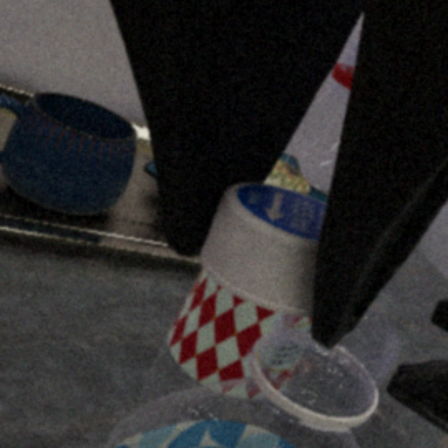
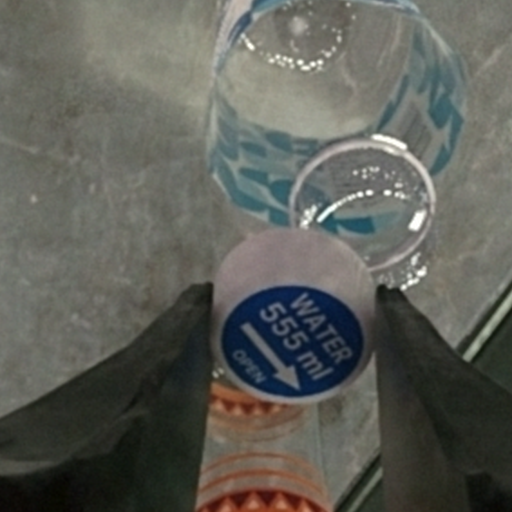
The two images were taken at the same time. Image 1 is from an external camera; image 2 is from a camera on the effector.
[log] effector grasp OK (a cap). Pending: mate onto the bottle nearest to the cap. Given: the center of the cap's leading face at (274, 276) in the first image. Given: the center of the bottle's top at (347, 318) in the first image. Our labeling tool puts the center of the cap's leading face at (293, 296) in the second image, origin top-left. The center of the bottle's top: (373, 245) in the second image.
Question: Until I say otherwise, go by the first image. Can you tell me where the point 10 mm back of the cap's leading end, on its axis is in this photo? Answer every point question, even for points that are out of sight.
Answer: (290, 233)

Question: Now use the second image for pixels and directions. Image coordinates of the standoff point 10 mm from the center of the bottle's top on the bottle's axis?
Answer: (382, 273)

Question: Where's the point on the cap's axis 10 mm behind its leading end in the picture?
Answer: (292, 327)

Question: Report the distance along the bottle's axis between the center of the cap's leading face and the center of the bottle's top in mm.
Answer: 2.3 mm

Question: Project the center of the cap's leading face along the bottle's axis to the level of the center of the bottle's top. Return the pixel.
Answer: (293, 289)

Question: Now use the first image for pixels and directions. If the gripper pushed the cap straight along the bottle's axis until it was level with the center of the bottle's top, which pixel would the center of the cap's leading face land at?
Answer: (269, 285)

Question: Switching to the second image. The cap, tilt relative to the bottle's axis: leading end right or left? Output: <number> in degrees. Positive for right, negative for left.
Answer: 5

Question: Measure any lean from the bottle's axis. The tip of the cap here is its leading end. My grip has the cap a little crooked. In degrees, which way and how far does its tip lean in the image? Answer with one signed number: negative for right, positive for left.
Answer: -5°

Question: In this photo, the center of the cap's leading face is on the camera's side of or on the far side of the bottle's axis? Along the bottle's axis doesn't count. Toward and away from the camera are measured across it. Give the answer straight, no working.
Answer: Far side

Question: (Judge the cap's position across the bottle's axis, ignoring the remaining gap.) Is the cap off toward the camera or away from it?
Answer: away
